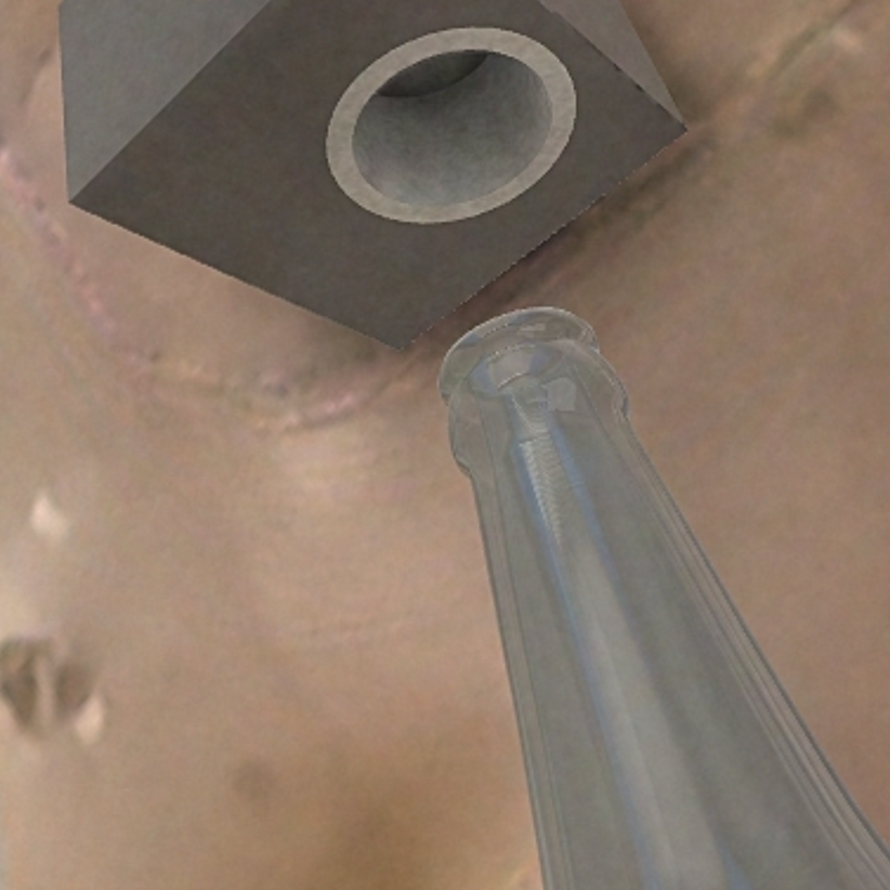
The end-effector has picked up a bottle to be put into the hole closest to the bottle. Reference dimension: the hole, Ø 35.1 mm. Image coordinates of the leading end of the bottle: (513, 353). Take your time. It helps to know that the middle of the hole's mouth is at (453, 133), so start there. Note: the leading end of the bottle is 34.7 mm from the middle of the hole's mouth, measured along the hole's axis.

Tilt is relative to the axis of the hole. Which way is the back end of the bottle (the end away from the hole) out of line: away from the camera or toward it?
Away from the camera
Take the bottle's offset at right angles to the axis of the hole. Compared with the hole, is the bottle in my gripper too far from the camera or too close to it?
It's too far from the camera.
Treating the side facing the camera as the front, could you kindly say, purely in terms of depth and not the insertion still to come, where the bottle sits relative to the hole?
Behind it
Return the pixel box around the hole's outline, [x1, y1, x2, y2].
[352, 49, 552, 206]
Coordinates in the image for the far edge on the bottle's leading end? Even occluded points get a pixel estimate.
(526, 389)
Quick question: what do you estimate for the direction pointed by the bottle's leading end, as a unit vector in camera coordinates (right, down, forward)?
[-0.29, -0.78, 0.55]
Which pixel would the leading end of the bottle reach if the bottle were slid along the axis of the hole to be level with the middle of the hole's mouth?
(462, 204)
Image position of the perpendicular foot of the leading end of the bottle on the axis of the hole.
(508, 285)
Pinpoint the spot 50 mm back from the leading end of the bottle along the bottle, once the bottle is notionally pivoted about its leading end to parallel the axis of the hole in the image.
(610, 635)
